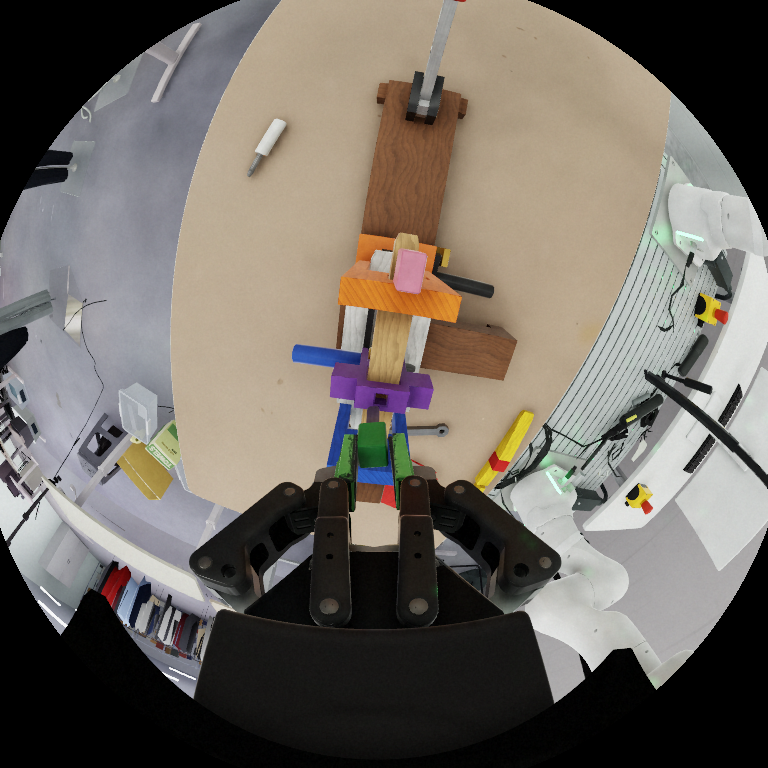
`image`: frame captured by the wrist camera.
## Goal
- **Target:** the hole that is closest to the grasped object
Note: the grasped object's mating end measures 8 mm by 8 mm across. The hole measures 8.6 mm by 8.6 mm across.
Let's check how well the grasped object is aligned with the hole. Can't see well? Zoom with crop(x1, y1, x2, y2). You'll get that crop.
crop(330, 370, 430, 470)
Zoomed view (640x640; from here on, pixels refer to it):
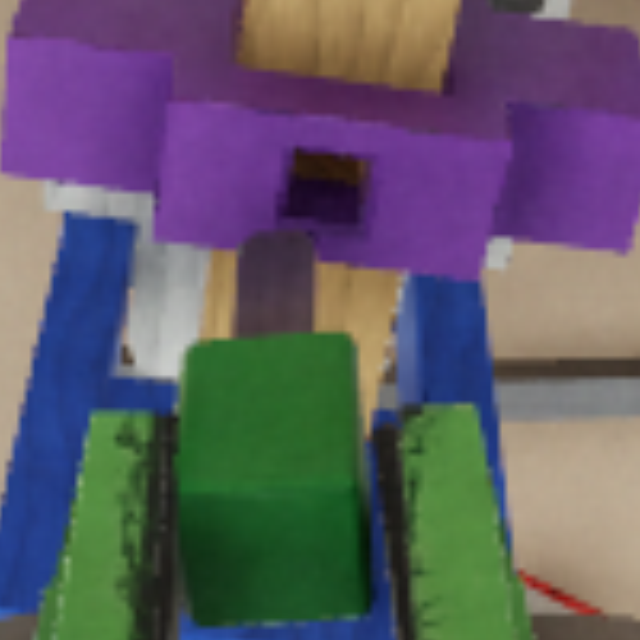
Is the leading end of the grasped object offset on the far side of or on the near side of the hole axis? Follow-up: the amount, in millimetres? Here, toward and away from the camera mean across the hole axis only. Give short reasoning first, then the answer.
Leading end at (280, 250), hole at (328, 193)
Gap along the axis ≈ 1.1 mm
Pushed straight in, it lands at (280, 244)
Its miss has a component of 53.1 px to the far side
Scale that way ≈ 7.87 px/mm
Offset = 53.1 / 7.87 = 6.7 mm
=> 6.7 mm to the far side
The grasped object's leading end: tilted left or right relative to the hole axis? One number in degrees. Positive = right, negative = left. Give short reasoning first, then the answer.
Leading end at (280, 250)
50 mm back along its center line: (272, 548)
If it were straight, that would be at (264, 583)
The difference has a component of 7.7 px right
At about 11.98 px/mm, that's 7.7 / 11.98 = 0.6 mm
Its tail end leans asin(0.6 / 50) = 1° that way, so its leading end points left
=> -1
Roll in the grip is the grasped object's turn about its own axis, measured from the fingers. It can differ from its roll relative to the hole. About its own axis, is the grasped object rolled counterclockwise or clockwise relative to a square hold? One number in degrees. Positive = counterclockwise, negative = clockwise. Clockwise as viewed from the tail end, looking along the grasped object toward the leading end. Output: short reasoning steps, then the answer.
Across its leading end, its midline runs from (252, 252) to (308, 248)
Square in the fingers, that would run from (252, 250) to (308, 250)
So it's rolled about 6° counterclockwise
=> 6
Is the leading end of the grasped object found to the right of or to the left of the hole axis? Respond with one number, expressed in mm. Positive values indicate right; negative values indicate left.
-4.9
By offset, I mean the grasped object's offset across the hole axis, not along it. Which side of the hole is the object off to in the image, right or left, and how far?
Left, 4.9 mm
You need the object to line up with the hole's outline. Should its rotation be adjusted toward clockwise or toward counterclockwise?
It should be adjusted toward clockwise.
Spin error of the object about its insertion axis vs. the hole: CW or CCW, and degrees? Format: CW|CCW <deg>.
CCW 13
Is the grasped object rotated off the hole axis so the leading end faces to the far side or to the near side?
Far side
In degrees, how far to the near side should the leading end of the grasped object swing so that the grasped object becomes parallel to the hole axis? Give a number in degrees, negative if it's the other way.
5
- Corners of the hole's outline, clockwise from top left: (290, 150), (379, 161), (365, 235), (278, 224)
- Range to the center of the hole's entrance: 19.0 cm
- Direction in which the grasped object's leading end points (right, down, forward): [-0.02, -0.42, 0.91]
